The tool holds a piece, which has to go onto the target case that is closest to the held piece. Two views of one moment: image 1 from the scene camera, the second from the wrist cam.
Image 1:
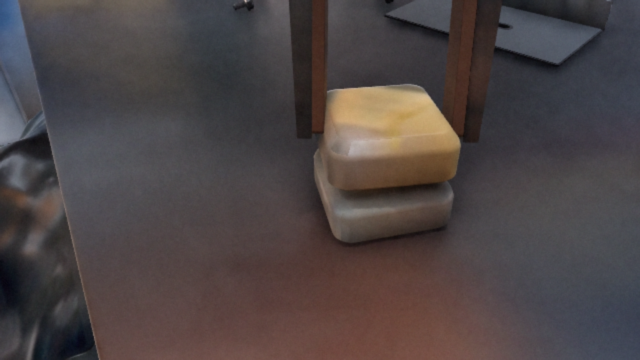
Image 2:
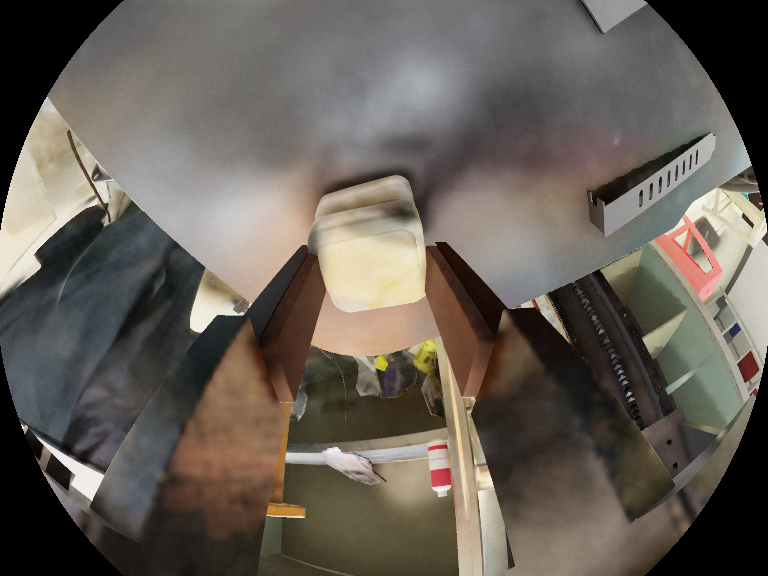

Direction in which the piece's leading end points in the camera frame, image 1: [0.01, 0.81, 0.58]
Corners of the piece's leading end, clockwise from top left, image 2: (307, 218), (415, 195), (426, 278), (339, 293)

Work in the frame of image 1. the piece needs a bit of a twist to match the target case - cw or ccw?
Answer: ccw
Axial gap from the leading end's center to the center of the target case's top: 3.4 mm
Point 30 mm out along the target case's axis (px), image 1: (386, 62)
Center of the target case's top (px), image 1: (380, 161)
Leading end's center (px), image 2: (372, 250)
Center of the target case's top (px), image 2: (372, 242)
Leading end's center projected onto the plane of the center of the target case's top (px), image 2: (372, 244)
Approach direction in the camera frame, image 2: [-0.03, -0.72, 0.69]

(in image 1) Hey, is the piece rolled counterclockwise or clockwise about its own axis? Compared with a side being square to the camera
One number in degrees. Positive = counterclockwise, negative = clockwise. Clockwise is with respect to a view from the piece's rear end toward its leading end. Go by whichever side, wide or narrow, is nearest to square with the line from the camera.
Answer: 16

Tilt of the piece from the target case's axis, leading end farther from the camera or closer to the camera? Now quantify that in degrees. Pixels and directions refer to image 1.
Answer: 3° closer
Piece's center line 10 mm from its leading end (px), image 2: (372, 269)
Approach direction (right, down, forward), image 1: [0.02, 0.79, 0.62]

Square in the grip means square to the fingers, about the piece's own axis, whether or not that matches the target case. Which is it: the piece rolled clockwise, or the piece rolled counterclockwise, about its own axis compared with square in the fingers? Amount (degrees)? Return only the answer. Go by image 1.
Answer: 12° counterclockwise
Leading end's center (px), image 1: (380, 152)
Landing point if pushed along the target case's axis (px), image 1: (380, 162)
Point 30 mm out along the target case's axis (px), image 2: (372, 311)

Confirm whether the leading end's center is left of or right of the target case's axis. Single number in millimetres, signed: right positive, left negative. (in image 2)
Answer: -0.2

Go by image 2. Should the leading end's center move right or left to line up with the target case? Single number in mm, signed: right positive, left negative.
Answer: 0.2
